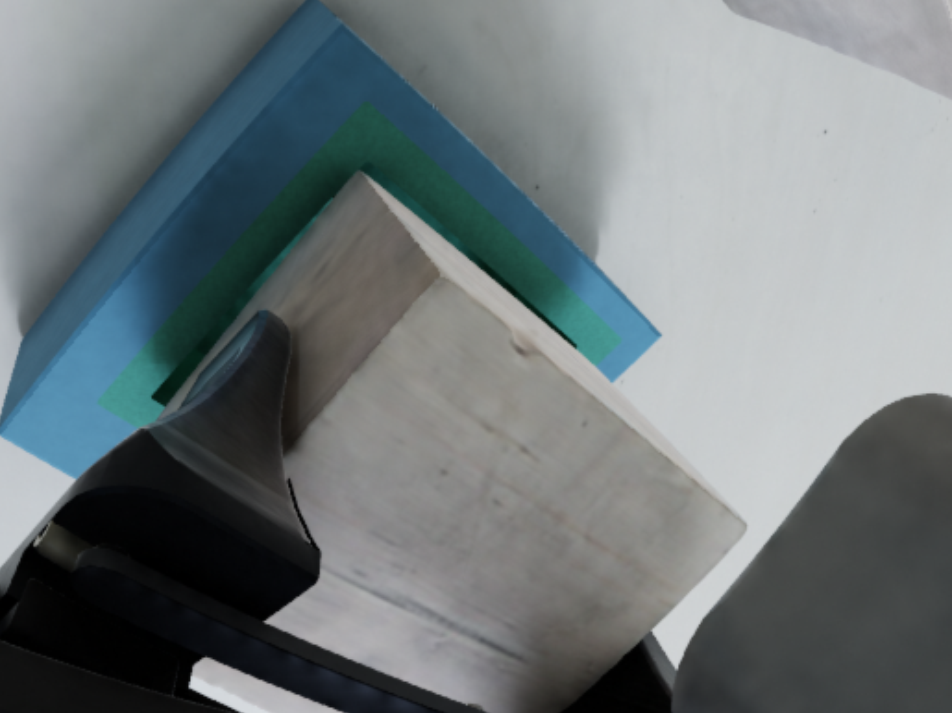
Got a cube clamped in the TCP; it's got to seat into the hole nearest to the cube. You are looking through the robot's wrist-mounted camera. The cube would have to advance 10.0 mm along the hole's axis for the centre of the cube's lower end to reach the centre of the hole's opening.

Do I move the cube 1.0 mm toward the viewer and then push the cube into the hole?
No. That move goes the wrong way. Tilt the cube's back end 10 deg away from the viewer, pivoting on its leading end. Move the cube 1.0 mm away from the viewer. Then push it straight in.
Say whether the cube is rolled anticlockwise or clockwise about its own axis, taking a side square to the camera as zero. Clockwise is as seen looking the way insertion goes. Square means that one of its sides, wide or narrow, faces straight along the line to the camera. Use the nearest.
Anticlockwise
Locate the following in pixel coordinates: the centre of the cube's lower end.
(379, 391)
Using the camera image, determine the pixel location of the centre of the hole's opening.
(373, 372)
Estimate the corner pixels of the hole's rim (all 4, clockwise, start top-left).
(367, 160), (578, 345), (377, 529), (149, 397)
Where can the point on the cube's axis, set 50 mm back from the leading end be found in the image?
(421, 501)
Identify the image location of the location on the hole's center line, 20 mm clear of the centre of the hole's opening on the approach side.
(390, 418)
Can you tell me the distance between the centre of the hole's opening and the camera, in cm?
21.3 cm
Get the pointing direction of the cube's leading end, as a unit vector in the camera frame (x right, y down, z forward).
[-0.16, -0.32, 0.93]
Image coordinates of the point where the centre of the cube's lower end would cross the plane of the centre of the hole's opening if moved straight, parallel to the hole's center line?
(370, 369)
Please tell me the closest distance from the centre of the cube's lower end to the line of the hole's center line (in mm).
1.1 mm
